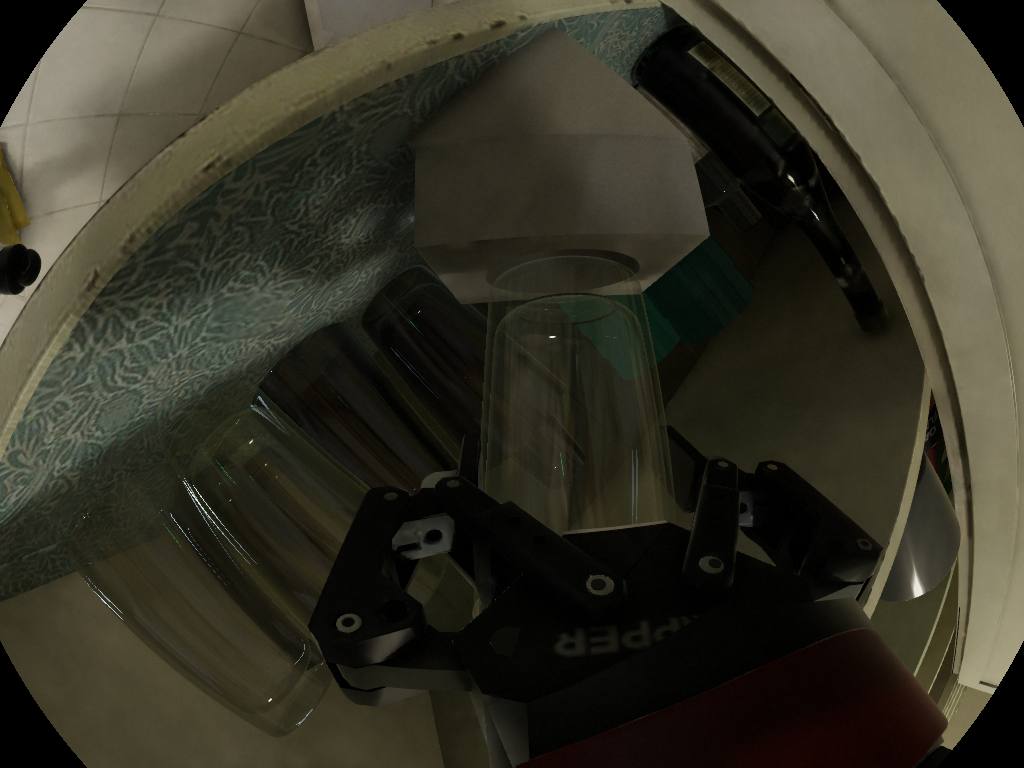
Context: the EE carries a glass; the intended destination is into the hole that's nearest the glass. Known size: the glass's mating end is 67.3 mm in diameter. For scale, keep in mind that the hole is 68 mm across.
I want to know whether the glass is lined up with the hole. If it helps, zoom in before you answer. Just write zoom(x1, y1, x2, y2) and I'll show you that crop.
zoom(400, 220, 830, 650)
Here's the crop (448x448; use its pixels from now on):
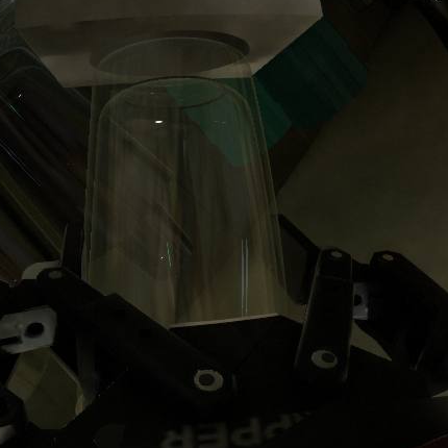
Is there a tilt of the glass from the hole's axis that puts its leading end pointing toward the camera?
No
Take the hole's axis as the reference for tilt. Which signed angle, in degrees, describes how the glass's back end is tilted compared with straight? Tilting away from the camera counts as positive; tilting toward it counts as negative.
-6.7°
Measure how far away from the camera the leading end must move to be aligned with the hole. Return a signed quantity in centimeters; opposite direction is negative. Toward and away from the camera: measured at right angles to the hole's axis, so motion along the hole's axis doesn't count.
0.49
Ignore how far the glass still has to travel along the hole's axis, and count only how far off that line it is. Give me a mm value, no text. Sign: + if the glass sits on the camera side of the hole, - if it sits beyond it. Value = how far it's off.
4.9
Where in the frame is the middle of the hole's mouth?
(169, 57)
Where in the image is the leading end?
(170, 66)
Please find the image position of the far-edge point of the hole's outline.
(171, 75)
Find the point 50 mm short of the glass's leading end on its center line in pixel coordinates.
(179, 188)
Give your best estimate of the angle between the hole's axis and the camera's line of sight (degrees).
74.3°
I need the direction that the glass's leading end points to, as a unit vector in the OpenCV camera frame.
[-0.04, -0.99, 0.12]
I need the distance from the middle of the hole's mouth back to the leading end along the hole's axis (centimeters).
0.53 cm
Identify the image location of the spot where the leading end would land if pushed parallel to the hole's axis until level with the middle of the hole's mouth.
(169, 53)
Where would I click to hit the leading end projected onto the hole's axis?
(170, 69)
